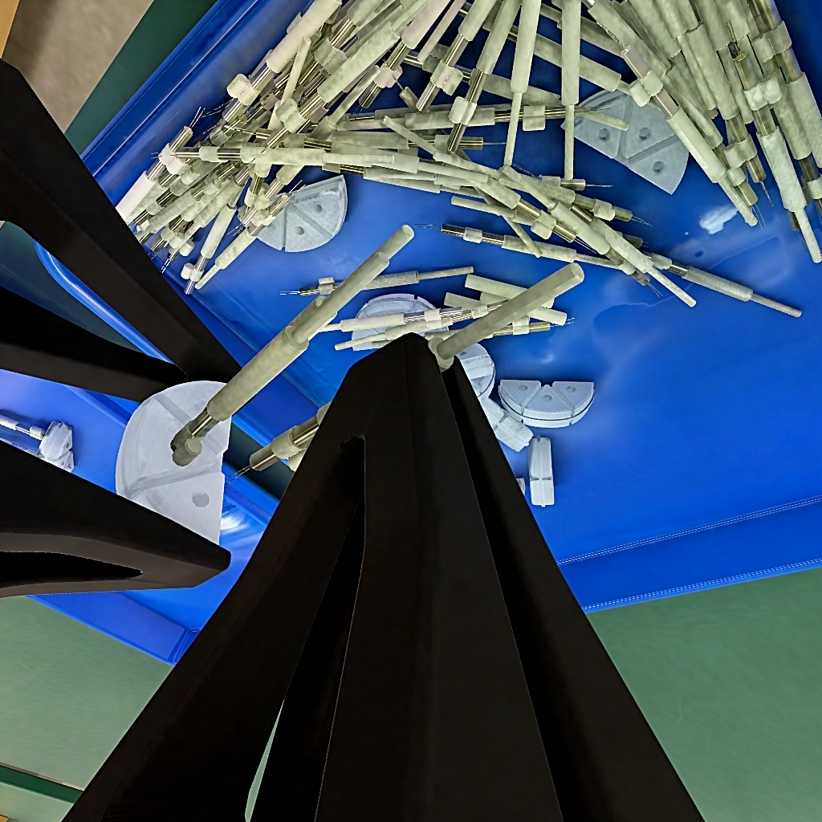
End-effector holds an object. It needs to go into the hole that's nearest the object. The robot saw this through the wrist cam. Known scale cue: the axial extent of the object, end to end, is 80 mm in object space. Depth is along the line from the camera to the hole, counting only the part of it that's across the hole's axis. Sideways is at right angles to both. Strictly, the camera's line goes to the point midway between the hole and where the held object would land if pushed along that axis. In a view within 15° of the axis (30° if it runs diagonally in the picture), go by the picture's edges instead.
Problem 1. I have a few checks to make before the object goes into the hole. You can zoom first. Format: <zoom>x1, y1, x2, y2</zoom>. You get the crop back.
<zoom>170, 390, 320, 540</zoom>
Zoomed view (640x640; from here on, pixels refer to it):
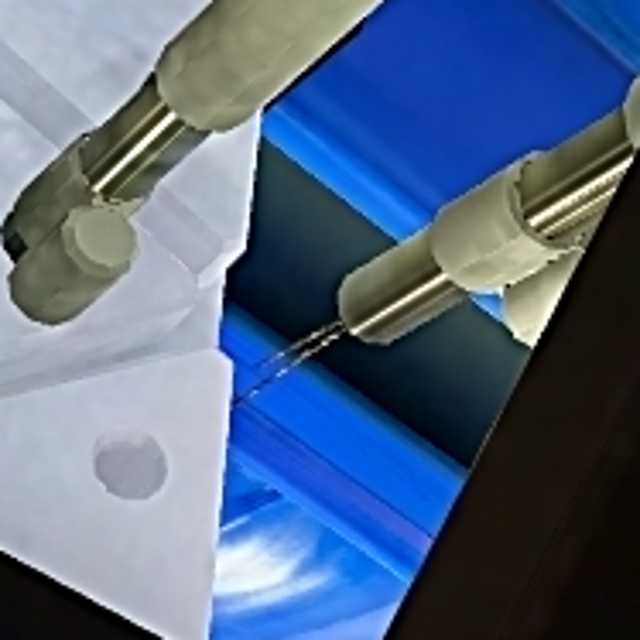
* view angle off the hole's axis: 34 degrees

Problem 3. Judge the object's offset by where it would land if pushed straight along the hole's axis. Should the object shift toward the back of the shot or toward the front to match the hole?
Toward the front

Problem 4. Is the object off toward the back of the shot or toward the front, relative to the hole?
Toward the back

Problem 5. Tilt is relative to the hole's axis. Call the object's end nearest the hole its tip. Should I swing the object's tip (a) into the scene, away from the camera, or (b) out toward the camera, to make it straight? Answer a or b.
b
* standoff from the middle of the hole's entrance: 7.2 mm
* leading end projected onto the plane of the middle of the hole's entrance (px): (169, 442)
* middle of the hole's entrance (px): (126, 465)
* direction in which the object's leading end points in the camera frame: [-0.67, 0.36, 0.65]
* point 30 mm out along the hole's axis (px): (483, 192)
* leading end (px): (245, 385)

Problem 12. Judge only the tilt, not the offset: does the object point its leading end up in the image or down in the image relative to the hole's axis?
up
